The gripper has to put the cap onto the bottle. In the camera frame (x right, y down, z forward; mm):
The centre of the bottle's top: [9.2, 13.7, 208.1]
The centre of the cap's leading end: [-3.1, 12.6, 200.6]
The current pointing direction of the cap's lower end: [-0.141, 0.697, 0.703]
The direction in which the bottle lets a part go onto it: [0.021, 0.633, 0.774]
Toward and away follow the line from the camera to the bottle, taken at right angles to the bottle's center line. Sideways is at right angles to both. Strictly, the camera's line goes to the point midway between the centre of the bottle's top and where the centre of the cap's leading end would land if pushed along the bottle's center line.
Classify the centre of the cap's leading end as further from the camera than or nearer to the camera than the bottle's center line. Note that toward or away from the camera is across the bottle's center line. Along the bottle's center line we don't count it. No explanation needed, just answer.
Nearer
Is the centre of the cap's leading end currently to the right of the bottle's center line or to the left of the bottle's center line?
Left
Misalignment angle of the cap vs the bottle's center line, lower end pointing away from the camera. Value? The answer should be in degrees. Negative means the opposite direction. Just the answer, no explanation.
-5.4
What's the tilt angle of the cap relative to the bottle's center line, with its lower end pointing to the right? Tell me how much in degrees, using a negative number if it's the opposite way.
-9.3
